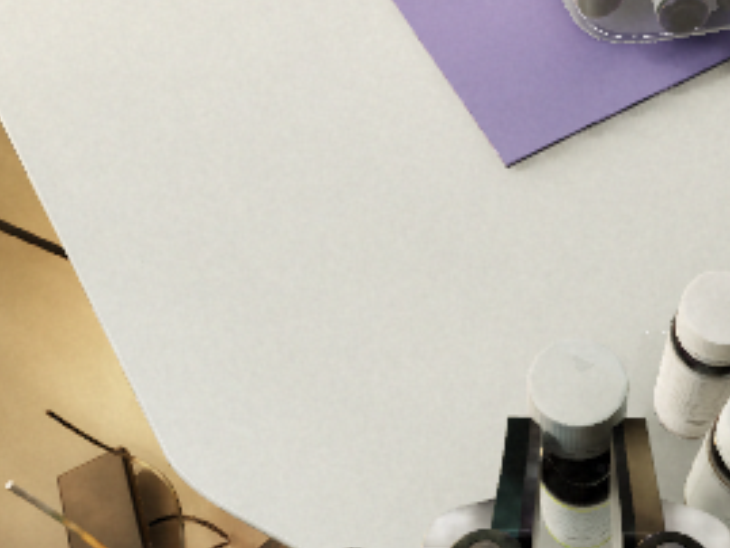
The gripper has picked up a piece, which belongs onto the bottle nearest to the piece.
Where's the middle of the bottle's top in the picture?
[583, 446]
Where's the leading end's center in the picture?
[576, 413]
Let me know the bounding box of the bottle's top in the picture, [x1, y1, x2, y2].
[549, 412, 616, 481]
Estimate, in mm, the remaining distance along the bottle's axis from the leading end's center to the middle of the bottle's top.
22.1 mm
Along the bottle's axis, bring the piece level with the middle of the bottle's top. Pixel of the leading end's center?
[576, 442]
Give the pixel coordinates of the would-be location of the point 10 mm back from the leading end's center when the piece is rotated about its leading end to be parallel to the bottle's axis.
[576, 398]
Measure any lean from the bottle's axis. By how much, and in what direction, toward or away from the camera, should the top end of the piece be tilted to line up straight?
11° toward the camera
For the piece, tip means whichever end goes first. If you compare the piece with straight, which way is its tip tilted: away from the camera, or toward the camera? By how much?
Toward the camera, 11 degrees
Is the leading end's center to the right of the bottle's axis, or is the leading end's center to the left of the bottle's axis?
Left
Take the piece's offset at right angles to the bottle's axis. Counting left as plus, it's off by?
1.7 mm
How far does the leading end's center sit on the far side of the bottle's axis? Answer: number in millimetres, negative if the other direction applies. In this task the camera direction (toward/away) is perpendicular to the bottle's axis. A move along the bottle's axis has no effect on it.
0.8
